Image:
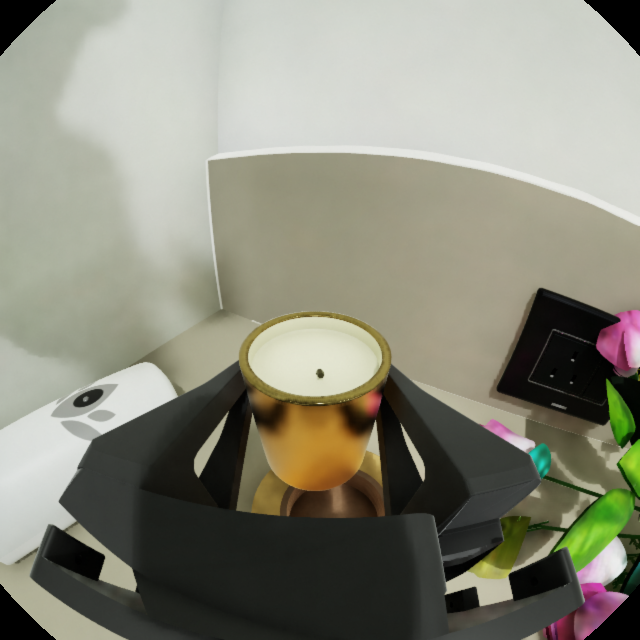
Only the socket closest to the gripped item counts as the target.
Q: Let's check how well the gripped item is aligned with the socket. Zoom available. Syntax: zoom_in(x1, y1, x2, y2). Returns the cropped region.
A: zoom_in(190, 260, 550, 620)
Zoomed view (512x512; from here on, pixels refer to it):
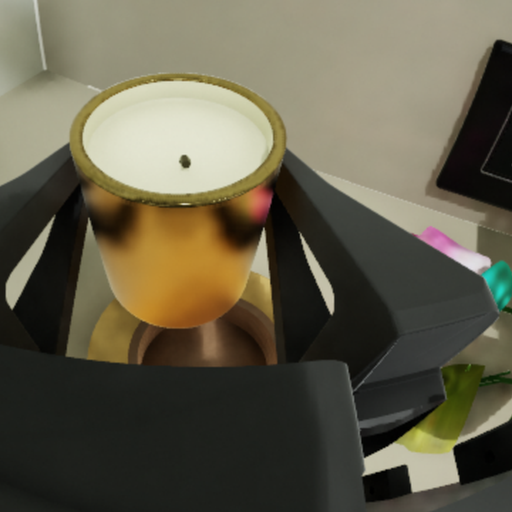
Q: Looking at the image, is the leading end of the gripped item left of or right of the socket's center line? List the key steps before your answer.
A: Lower end at (177, 270), socket at (207, 356)
Gap along the axis ≈ 27.4 mm
Pushed straight in, it lands at (176, 306)
Its miss has a component of 35.7 px left
Scale that way ≈ 2.66 px/mm
Offset = 35.7 / 2.66 = 13.4 mm
Final answer: Left
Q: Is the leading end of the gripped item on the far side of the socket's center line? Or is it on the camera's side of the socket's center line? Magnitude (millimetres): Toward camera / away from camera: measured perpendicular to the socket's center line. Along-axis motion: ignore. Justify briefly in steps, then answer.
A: Lower end at (177, 270), socket at (207, 356)
Gap along the axis ≈ 27.4 mm
Pushed straight in, it lands at (176, 306)
Its miss has a component of 46.6 px away from the camera
Scale that way ≈ 2.29 px/mm
Offset = 46.6 / 2.29 = 20.3 mm
Final answer: 20.3 mm to the far side
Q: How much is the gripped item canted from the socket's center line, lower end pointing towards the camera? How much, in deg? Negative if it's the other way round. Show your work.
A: If it were straight, the gripped item would be seen about 32° from end-on
It's seen about 33° from end-on
Its top leans 33 - 32 = 1° away from the camera, so its lower end points towards the camera
Final answer: 1
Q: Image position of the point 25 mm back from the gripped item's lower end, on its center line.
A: (177, 225)
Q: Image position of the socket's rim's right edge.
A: (276, 358)
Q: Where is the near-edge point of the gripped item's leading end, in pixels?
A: (169, 330)
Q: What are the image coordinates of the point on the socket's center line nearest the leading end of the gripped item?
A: (214, 326)
